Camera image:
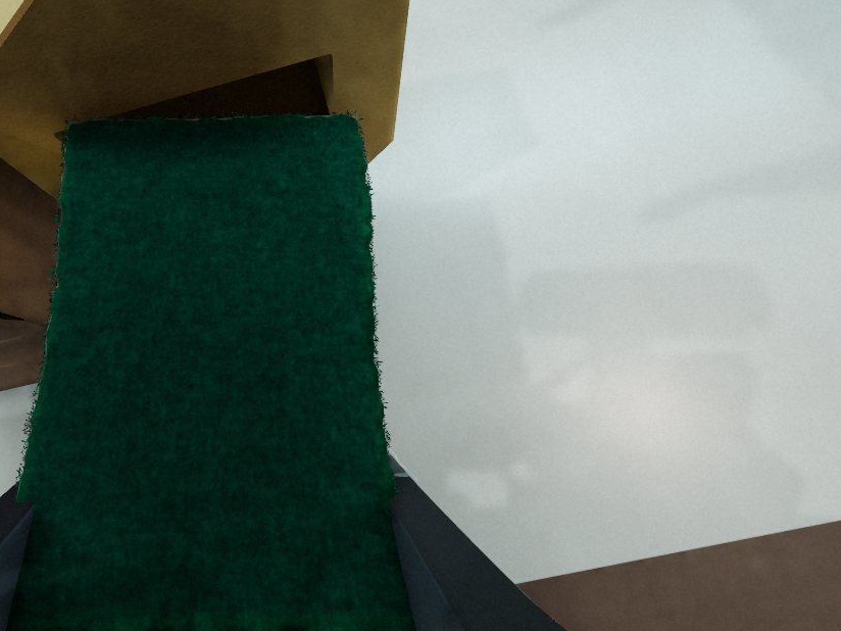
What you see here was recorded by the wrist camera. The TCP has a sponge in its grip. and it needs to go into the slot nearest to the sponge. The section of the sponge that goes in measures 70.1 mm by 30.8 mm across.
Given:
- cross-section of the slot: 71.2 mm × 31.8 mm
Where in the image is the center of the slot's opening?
(205, 131)

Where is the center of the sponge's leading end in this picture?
(218, 147)

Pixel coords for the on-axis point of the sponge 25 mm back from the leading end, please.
(216, 234)

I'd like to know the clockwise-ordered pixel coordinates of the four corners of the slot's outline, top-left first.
(51, 132), (331, 52), (337, 130), (111, 190)

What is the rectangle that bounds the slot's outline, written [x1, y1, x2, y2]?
[51, 52, 337, 190]

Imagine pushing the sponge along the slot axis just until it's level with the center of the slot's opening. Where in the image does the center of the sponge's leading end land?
(213, 122)

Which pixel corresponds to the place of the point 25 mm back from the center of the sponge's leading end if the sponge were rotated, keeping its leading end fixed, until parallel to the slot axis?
(233, 234)

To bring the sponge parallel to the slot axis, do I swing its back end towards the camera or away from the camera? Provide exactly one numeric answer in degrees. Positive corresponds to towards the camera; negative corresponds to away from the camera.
-1

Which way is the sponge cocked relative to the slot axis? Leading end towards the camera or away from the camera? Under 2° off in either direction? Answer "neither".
neither

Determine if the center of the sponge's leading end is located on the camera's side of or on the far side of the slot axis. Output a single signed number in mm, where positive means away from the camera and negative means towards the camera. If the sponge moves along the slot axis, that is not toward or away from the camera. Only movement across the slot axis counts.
-3

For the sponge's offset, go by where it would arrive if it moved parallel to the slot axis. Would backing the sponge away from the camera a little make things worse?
No

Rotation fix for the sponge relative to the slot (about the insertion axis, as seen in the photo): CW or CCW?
CCW

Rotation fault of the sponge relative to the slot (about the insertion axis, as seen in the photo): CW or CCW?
CW

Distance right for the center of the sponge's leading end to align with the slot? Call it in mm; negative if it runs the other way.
-3

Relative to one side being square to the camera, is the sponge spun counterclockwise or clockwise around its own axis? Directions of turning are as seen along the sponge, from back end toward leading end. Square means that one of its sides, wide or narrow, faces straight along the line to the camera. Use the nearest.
counterclockwise

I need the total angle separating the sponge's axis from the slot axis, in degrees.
9
